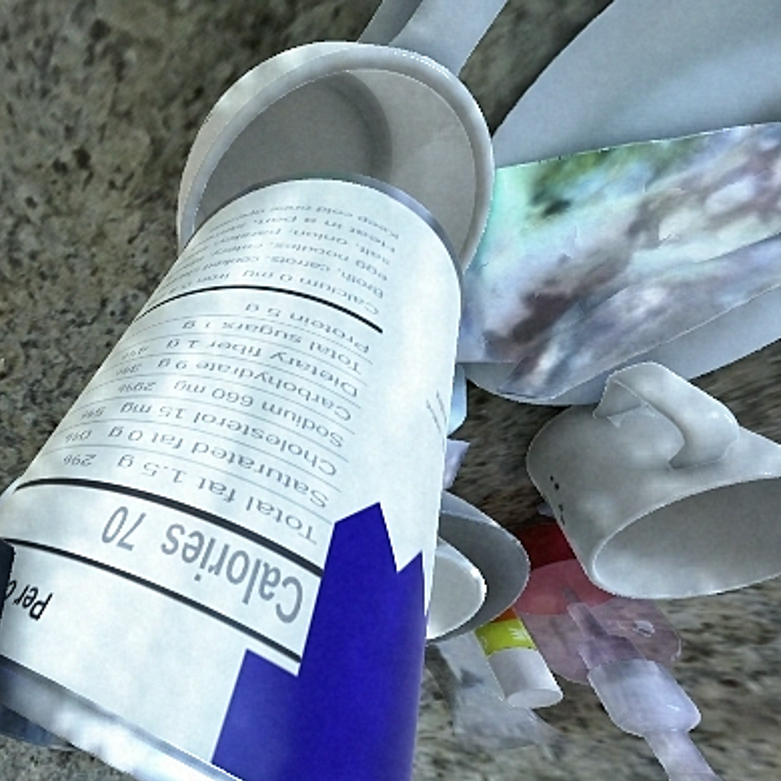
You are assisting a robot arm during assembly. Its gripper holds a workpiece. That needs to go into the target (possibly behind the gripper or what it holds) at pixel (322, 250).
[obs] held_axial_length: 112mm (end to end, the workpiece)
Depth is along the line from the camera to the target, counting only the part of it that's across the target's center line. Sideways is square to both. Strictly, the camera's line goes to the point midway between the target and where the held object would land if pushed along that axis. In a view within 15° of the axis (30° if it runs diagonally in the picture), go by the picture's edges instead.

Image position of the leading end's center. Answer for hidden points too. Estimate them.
(297, 324)
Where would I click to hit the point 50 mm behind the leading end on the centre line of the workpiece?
(243, 457)
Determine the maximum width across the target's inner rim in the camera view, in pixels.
335 px
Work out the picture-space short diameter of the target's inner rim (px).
258 px
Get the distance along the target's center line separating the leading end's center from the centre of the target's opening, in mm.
28 mm
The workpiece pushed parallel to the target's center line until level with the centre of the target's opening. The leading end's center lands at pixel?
(285, 289)
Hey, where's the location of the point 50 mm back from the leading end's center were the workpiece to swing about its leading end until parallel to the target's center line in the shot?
(333, 428)
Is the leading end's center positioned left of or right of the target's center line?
Left
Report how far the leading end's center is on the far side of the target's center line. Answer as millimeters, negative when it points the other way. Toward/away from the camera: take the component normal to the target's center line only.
4
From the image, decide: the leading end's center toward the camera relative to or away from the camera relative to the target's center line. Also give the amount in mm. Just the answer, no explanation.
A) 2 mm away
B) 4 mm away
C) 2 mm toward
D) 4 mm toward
B
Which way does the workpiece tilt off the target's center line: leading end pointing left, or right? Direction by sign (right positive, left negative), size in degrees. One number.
23
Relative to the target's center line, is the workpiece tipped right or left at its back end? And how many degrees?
Left, 23 degrees
